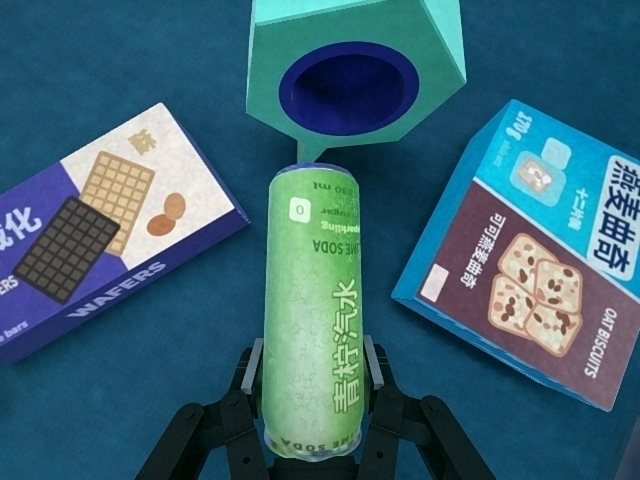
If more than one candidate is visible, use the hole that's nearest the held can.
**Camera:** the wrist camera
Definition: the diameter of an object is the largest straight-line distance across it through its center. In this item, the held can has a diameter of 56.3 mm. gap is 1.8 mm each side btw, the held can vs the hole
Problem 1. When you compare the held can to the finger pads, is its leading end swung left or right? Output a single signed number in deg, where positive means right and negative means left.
+1
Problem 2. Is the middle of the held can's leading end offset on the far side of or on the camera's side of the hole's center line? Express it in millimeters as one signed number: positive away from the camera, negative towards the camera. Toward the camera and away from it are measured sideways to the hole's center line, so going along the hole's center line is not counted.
+33.5
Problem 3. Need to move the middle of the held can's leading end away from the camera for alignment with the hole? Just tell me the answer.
No
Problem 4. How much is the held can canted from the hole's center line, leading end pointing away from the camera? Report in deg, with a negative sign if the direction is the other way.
+1
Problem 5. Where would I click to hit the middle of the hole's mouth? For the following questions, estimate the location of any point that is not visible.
[347, 100]
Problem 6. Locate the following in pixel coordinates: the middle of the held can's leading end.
[314, 179]
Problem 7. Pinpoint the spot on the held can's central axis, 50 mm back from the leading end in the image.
[313, 257]
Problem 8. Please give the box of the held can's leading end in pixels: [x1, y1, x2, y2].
[274, 161, 353, 192]
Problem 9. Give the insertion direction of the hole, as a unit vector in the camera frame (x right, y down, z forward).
[0.00, -0.99, 0.16]
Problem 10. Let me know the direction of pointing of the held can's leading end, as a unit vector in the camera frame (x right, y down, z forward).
[0.00, -0.98, 0.17]
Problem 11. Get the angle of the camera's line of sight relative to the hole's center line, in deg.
54°
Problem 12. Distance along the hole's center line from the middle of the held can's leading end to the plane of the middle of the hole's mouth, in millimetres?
31.2 mm
